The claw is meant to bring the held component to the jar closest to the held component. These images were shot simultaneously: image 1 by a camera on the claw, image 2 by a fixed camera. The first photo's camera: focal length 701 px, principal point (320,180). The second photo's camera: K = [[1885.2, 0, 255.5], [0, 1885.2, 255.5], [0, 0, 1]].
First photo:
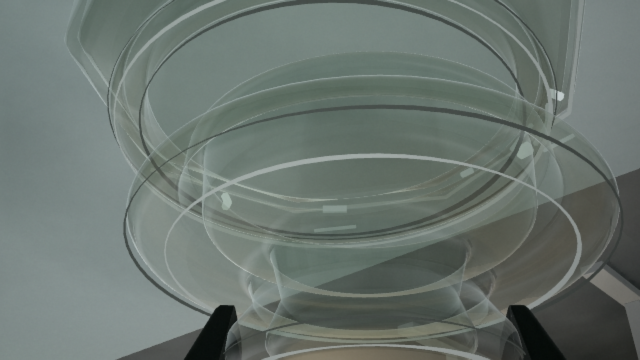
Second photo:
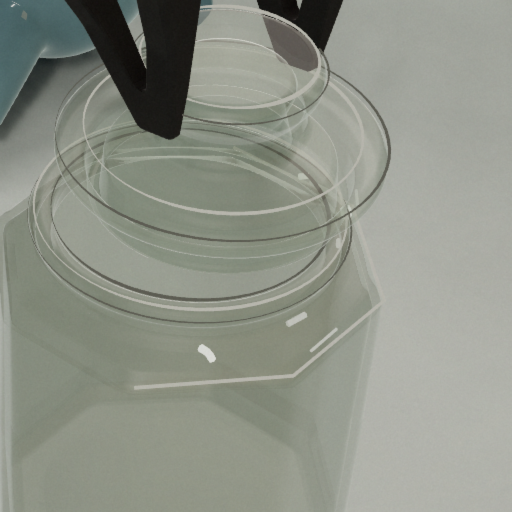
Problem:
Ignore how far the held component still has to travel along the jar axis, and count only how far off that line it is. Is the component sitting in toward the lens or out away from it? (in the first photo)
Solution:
out

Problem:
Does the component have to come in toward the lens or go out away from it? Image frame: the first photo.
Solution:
in

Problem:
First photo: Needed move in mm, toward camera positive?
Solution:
3.5 mm

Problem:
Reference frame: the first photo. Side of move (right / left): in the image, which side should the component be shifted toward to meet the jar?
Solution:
Left

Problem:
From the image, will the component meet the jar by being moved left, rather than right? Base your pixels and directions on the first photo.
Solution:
Yes

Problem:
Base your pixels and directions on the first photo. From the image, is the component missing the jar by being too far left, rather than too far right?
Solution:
No
